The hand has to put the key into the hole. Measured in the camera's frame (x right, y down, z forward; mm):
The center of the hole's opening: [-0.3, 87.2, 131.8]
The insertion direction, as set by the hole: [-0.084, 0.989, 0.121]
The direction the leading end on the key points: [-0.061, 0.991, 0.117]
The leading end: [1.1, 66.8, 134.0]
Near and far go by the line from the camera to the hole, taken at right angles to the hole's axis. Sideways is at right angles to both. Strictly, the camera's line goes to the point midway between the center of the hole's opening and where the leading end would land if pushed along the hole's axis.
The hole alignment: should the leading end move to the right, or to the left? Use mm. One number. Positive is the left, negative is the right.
-0.7

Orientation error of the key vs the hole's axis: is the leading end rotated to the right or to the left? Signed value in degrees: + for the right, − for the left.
1.3

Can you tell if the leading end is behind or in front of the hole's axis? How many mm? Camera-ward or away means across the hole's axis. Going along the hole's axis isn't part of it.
behind, 4.6 mm

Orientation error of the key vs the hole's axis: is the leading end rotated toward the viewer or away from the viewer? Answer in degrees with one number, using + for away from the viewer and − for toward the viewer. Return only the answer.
-0.1
